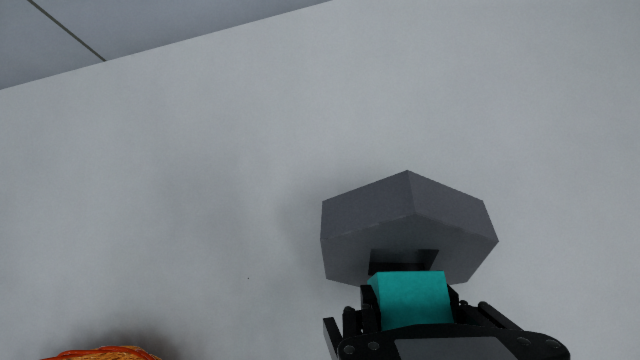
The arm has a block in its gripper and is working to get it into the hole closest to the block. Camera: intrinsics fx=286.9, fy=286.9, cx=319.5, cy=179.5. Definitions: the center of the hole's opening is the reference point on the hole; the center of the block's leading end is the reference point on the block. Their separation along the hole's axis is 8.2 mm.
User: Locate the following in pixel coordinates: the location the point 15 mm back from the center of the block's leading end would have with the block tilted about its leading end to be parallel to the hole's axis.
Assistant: (405, 299)
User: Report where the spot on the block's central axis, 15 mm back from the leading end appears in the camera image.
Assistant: (405, 300)
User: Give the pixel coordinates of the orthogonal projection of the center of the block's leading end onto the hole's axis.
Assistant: (402, 275)
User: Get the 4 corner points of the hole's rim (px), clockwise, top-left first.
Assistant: (370, 248), (439, 249), (426, 276), (367, 275)
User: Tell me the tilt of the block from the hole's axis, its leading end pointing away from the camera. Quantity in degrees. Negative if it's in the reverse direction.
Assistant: -15
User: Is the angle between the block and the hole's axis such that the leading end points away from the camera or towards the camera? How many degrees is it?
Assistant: 15 deg towards
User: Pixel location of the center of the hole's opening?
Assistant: (400, 263)
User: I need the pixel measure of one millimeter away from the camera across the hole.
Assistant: 0.7
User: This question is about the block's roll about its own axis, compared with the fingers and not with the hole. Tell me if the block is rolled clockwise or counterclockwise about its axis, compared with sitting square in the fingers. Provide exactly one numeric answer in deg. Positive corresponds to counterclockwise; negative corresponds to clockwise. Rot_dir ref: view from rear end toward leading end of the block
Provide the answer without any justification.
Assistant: -2
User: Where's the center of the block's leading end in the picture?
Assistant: (402, 275)
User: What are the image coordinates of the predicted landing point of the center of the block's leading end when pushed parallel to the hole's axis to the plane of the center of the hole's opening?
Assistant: (400, 263)
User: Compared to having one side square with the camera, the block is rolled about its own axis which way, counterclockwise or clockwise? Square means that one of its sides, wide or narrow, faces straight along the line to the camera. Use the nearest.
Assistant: Clockwise
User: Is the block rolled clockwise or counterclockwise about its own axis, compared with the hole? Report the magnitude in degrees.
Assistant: 5 deg clockwise
